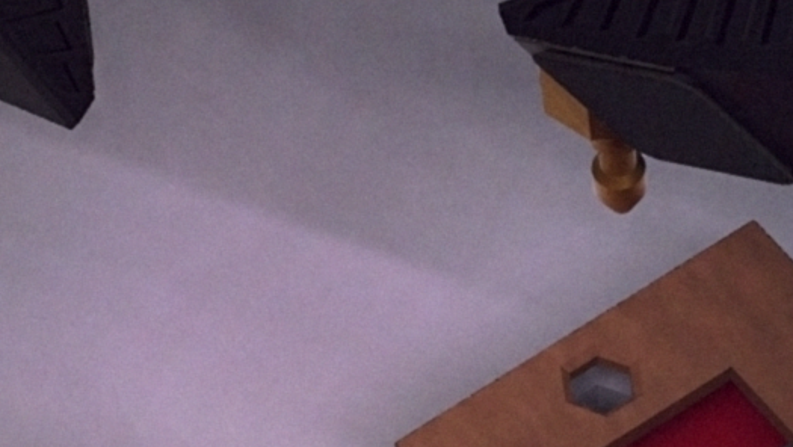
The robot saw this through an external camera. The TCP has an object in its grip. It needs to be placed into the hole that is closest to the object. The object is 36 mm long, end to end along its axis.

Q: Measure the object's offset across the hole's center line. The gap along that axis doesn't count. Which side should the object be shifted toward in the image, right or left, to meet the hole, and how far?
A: Left, 2.4 mm
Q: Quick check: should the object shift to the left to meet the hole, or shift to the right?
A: It should shift to the left.
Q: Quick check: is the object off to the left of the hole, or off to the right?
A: It's off to the right.
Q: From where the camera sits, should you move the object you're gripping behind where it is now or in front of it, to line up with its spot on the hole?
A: In front
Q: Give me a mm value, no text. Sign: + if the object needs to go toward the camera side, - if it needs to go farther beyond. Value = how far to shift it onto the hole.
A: 3.3
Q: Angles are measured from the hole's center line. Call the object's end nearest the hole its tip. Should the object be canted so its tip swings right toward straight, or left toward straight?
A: Left
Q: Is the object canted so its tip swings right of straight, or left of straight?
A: Right
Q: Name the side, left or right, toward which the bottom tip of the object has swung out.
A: right
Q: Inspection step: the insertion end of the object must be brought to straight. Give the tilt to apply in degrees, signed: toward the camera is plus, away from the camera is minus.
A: 2°
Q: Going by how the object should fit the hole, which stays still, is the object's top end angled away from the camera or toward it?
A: The top end is angled 2 degrees toward the camera.
